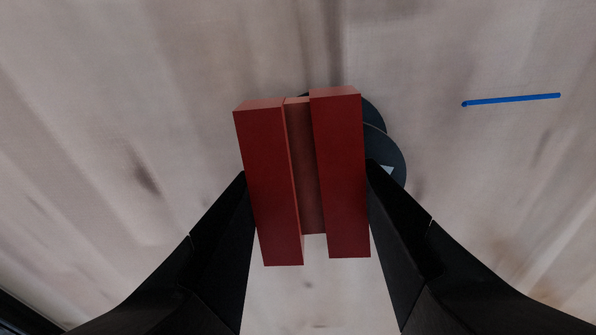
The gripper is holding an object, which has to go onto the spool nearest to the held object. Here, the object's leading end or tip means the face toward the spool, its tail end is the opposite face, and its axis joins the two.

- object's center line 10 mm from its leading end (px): (304, 184)
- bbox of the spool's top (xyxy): [258, 120, 406, 233]
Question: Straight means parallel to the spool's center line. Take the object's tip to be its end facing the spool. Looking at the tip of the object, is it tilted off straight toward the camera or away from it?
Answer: Away
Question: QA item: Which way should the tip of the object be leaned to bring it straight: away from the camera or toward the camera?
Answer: The tip should be leaned 11° toward the camera.
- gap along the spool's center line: 1.00 cm
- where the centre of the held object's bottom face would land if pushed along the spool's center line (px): (304, 159)
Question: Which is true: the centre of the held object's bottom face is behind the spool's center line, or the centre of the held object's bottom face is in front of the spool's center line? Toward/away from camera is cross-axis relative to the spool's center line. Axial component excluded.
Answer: in front
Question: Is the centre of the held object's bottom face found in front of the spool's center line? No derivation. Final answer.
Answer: yes
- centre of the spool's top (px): (331, 186)
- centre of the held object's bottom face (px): (304, 172)
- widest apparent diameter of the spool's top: 149 px
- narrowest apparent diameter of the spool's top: 112 px
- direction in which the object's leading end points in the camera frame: [0.03, -0.43, 0.90]
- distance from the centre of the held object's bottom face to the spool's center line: 2.06 cm
